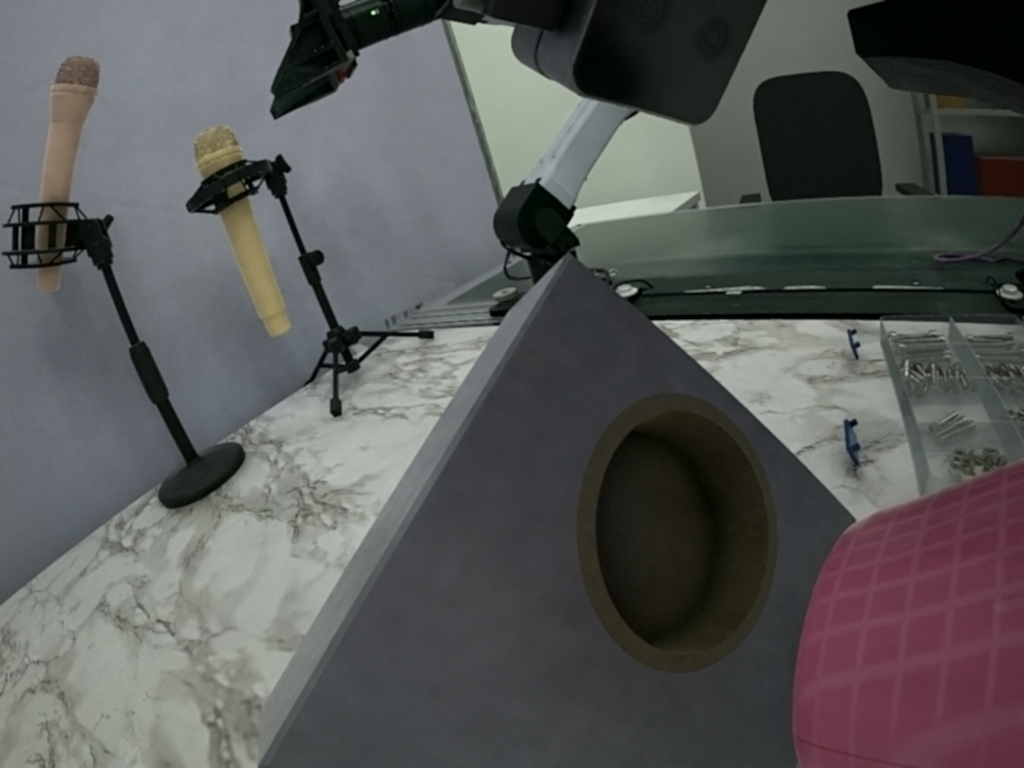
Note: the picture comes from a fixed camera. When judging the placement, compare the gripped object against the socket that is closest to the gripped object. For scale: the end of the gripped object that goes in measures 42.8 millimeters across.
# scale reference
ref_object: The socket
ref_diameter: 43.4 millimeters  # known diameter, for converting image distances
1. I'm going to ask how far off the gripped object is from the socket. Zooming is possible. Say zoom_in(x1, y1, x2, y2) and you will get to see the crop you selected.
zoom_in(414, 158, 1024, 768)
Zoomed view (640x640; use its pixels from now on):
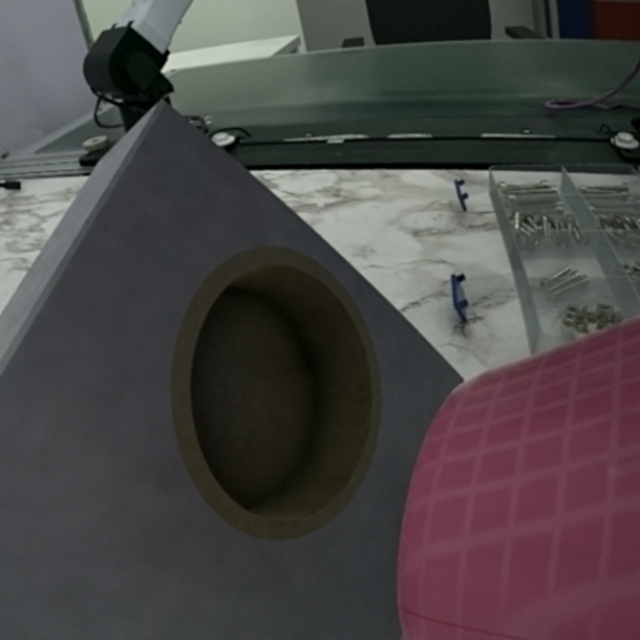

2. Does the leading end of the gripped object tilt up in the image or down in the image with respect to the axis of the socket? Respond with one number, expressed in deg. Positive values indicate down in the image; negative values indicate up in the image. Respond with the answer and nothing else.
-1

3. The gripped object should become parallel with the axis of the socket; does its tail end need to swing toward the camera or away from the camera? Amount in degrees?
toward, 1°

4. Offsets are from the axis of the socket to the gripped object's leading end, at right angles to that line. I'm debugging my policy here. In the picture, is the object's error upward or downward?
Downward
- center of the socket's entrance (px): (296, 390)
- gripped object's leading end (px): (463, 523)
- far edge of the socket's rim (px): (372, 397)
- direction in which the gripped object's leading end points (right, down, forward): [-0.45, 0.29, 0.85]
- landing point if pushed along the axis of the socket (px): (311, 515)
